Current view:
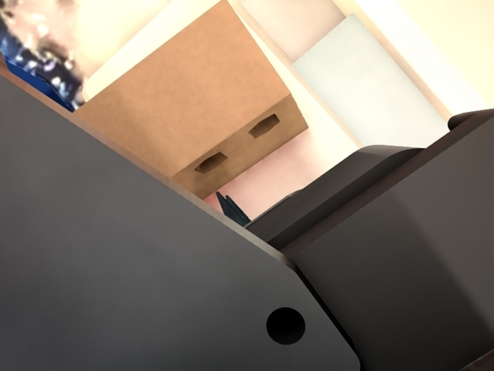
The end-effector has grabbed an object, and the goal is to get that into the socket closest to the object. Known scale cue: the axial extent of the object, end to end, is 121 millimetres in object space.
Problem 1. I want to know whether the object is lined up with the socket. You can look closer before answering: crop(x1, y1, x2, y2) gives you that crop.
crop(150, 110, 270, 230)
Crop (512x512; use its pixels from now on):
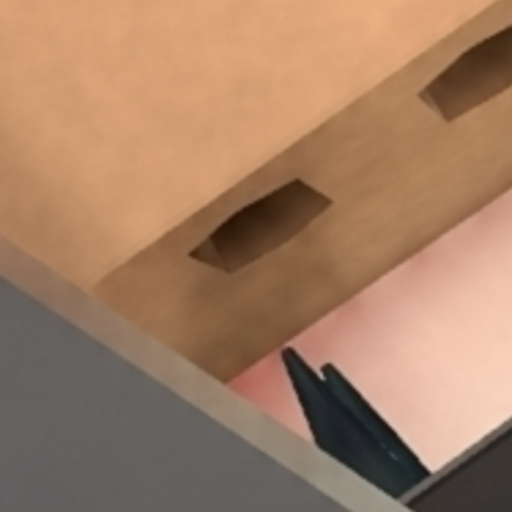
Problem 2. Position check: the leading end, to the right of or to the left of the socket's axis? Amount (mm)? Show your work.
Leading end at (305, 357), socket at (262, 227)
Gap along the axis ≈ 12.1 mm
Pushed straight in, it lands at (231, 232)
Its miss has a component of 29.2 px left
Scale that way ≈ 12.31 px/mm
Offset = 29.2 / 12.31 = 2.4 mm
=> Left, 2.4 mm
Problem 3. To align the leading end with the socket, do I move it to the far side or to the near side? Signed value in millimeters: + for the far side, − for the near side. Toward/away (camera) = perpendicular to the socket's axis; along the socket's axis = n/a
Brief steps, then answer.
Leading end at (305, 357), socket at (262, 227)
Gap along the axis ≈ 12.1 mm
Pushed straight in, it lands at (231, 232)
Its miss has a component of 11.8 px to the near side
Scale that way ≈ 4.05 px/mm
Offset = 11.8 / 4.05 = 2.9 mm
=> 2.9
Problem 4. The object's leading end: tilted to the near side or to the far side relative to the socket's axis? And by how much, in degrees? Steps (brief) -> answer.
Leading end at (305, 357)
10 mm back along its center line: (371, 462)
If it were straight, that would be at (369, 464)
The difference has a component of 0.2 px to the far side
At about 2.56 px/mm, that's 0.2 / 2.56 = 0.1 mm
Its tail end leans asin(0.1 / 10) = 1° that way, so its leading end points to the near side
=> Near side, 1°
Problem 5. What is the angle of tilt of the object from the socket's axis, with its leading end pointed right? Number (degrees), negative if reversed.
-1
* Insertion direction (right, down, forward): [-0.51, -0.82, 0.25]
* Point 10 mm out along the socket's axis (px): (322, 328)
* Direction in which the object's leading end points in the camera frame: [-0.53, -0.82, 0.24]
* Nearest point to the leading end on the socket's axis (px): (335, 349)
